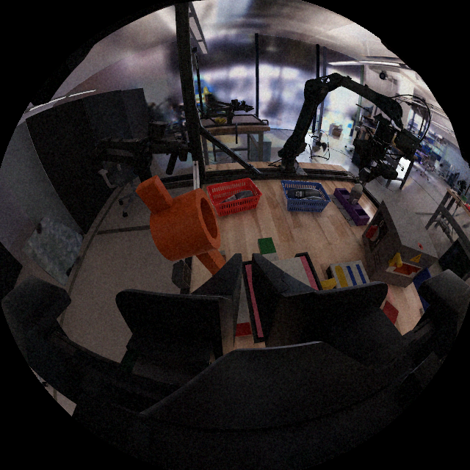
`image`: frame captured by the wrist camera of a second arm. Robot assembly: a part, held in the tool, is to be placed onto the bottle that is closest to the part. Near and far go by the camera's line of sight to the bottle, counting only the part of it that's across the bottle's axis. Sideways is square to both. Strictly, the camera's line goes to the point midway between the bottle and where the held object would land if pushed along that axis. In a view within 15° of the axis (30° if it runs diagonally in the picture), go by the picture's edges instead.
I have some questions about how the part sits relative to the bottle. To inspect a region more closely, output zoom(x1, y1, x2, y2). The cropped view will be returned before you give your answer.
zoom(310, 120, 410, 220)
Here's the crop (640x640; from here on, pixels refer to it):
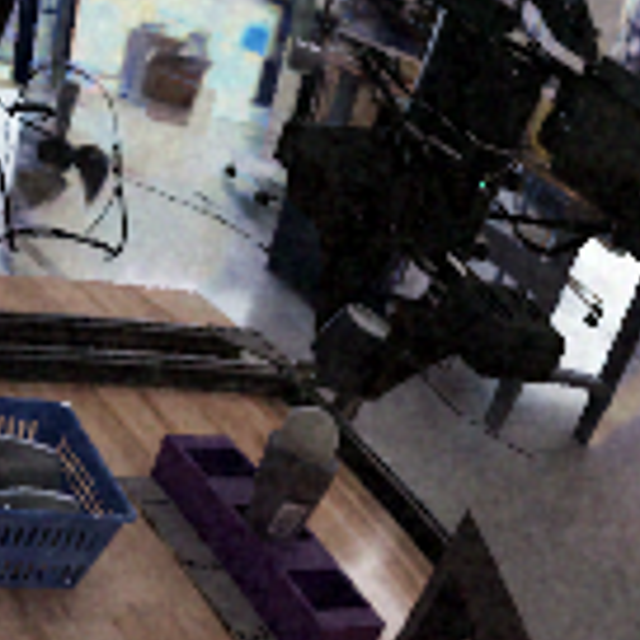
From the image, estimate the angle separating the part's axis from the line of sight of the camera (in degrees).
66 deg
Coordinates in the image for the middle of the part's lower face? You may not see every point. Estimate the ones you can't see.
(346, 366)
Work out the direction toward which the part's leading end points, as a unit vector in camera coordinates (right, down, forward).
[0.02, 0.55, 0.84]
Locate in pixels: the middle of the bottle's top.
(320, 411)
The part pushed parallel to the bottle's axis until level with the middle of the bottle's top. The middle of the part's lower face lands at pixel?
(326, 414)
